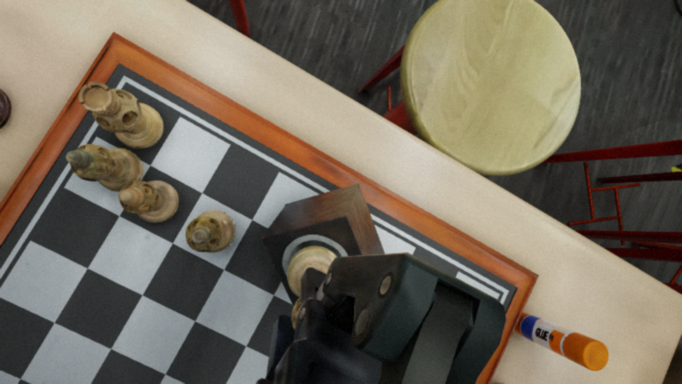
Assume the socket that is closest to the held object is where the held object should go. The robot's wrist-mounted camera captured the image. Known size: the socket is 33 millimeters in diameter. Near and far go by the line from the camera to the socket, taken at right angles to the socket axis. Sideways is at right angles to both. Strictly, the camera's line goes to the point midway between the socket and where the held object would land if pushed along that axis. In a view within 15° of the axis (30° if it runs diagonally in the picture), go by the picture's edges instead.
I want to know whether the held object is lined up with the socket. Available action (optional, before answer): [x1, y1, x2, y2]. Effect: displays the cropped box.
[280, 200, 380, 300]
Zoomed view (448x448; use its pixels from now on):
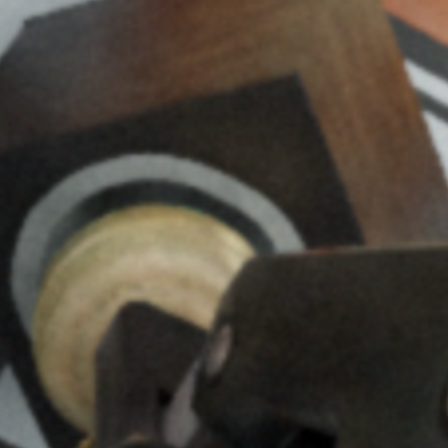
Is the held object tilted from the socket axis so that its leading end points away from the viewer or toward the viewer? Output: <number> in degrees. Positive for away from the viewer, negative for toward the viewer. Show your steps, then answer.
Leading end at [155, 307]
10 mm back along its center line: [156, 347]
If it were straight, that would be at [135, 354]
The difference has a component of 12.6 px toward the viewer
At about 6.96 px/mm, that's 12.6 / 6.96 = 1.8 mm
Its back end leans asin(1.8 / 10) = 10° that way, so its leading end points away from the viewer
Answer: +10
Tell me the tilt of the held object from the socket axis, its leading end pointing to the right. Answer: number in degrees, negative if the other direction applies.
-11
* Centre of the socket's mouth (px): [164, 295]
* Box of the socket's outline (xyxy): [38, 179, 292, 404]
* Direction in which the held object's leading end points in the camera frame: [-0.08, -0.28, 0.96]
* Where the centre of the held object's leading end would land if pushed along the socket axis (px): [165, 284]
